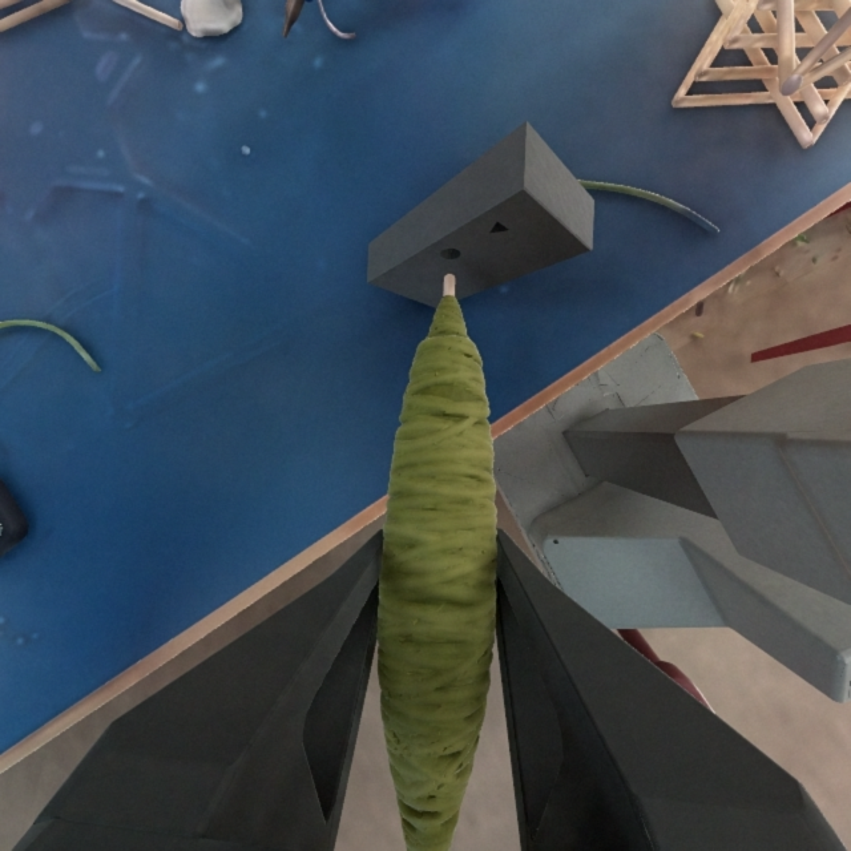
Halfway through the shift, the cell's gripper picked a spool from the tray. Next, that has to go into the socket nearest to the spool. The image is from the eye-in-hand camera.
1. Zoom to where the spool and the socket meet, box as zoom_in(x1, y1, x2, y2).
zoom_in(380, 220, 520, 360)
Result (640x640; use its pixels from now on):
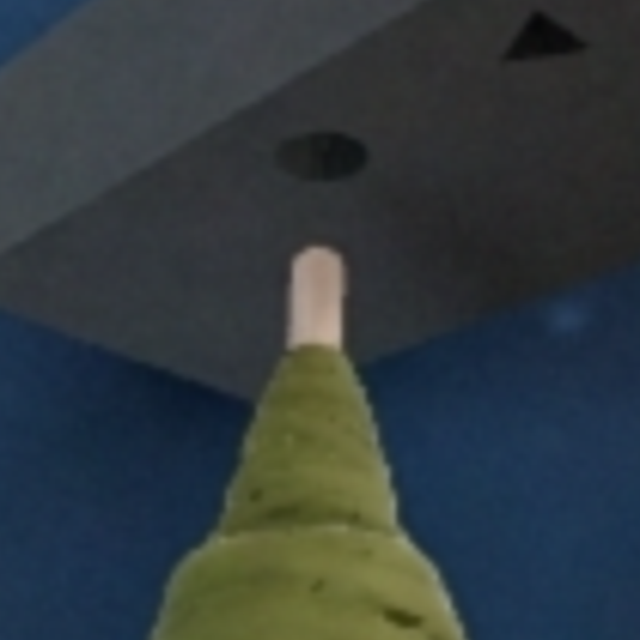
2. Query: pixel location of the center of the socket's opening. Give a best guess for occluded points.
(321,157)
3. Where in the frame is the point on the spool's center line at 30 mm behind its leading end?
(306,577)
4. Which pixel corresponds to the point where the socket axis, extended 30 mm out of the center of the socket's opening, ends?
(307,494)
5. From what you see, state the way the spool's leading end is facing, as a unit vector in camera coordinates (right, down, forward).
[0.05, -0.97, 0.23]
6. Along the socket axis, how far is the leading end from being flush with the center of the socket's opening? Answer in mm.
10.6 mm
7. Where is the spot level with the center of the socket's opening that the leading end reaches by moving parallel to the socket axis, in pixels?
(322,139)
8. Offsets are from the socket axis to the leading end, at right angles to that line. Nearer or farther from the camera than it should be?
nearer
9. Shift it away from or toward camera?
Away
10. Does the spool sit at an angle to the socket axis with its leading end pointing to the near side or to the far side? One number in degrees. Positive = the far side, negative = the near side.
+13.2
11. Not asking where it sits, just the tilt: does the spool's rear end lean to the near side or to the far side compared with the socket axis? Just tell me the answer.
Near side
